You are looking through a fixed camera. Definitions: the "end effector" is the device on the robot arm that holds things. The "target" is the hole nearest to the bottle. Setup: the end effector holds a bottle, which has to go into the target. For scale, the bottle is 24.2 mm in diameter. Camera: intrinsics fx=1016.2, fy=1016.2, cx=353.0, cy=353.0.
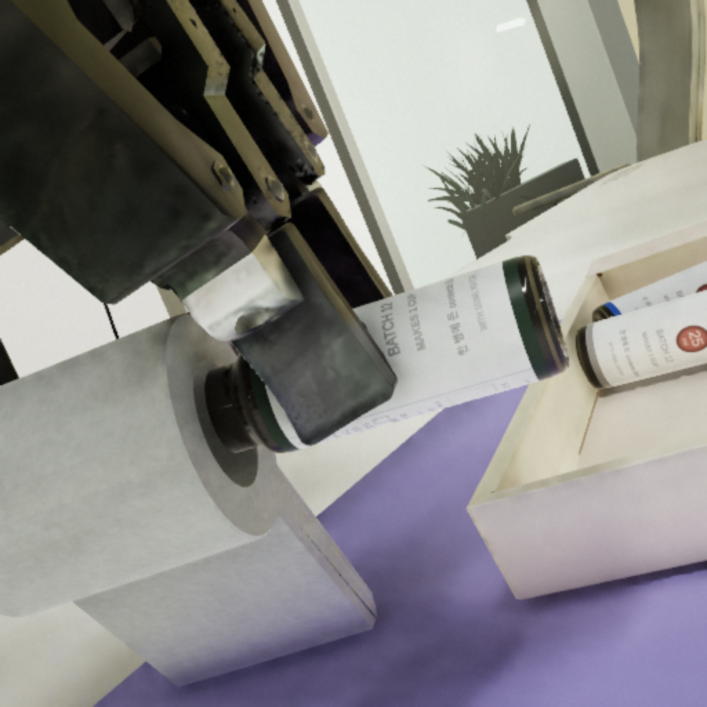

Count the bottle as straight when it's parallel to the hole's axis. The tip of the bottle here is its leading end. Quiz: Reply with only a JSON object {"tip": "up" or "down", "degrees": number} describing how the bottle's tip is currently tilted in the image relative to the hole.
{"tip": "up", "degrees": 3}
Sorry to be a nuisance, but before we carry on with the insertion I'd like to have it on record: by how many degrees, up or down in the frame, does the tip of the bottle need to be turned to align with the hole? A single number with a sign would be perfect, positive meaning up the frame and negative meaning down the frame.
-3°
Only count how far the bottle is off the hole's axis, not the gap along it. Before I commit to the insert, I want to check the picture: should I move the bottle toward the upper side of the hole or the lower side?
Move it toward the lower side in the picture.
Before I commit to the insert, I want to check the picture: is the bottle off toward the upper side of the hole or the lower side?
It's off toward the upper side in the picture.
